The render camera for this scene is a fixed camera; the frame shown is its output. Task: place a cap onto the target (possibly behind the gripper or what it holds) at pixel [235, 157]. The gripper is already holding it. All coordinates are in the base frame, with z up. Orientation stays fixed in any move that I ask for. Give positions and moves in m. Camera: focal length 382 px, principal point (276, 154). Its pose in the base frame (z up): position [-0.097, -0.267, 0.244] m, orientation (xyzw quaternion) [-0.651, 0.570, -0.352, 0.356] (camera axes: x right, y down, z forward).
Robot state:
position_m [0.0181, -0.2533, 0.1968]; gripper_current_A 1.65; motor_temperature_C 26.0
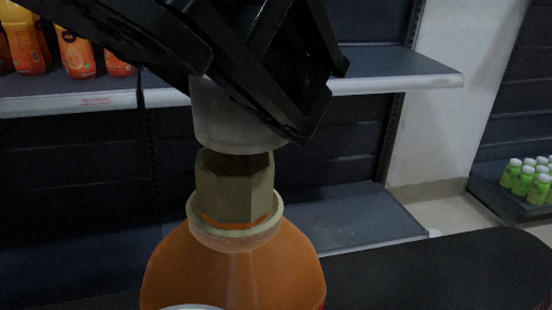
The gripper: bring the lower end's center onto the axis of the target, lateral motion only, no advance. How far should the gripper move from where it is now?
[-0.0043, 0.0026, 0.0000]
